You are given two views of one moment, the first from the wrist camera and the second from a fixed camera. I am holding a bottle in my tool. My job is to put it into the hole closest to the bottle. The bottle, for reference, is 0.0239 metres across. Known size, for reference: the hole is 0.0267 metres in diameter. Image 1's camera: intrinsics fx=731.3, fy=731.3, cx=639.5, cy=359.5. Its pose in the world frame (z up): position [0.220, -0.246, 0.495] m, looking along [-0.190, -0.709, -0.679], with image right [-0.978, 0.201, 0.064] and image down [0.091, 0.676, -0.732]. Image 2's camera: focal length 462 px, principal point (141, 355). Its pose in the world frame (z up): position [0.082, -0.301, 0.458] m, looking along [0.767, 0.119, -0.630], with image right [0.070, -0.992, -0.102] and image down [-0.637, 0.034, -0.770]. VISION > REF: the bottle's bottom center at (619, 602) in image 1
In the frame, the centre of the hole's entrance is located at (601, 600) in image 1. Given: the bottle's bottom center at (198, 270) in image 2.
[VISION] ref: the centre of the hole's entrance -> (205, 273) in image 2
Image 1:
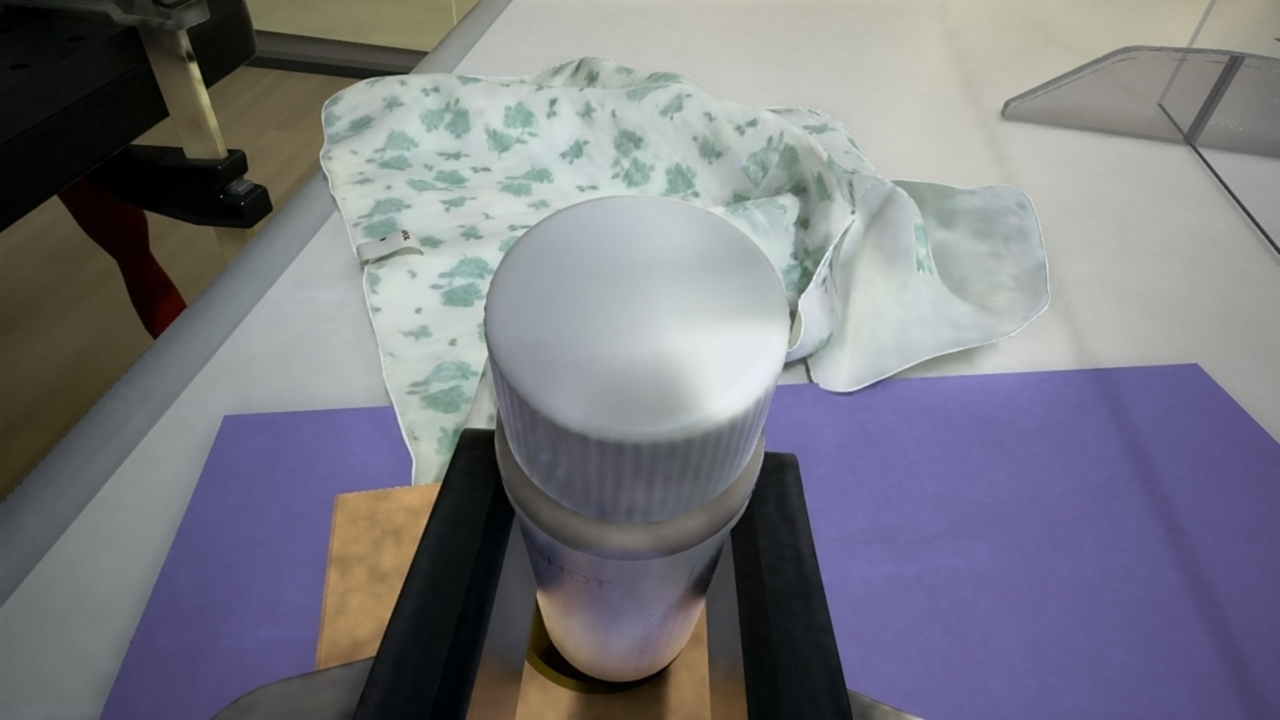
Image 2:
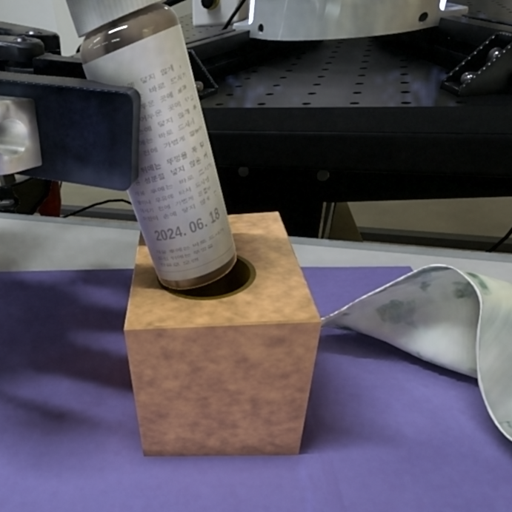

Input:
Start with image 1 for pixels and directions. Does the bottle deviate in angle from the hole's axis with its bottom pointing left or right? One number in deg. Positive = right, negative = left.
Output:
0.8
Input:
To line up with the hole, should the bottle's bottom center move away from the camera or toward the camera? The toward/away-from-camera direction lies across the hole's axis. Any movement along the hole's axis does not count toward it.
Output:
away
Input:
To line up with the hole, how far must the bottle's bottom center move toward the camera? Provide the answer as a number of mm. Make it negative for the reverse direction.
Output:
-1.6
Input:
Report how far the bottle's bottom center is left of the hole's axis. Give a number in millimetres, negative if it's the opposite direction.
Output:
-2.9
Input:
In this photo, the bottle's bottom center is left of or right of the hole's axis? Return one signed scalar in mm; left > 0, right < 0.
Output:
-2.9
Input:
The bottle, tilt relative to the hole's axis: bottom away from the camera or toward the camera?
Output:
away
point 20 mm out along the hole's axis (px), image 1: (605, 528)
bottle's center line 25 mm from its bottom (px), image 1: (623, 551)
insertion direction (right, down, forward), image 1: [-0.06, 0.73, 0.68]
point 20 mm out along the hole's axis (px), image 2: (204, 210)
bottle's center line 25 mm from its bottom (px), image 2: (173, 189)
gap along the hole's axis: 2.5 mm
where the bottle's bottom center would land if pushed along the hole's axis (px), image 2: (198, 278)
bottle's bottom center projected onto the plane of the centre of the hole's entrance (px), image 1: (619, 610)
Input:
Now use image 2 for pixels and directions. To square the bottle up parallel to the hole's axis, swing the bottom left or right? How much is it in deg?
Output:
left, 13.8°
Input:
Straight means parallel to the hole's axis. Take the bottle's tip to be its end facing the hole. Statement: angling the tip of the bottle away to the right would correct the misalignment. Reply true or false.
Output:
false
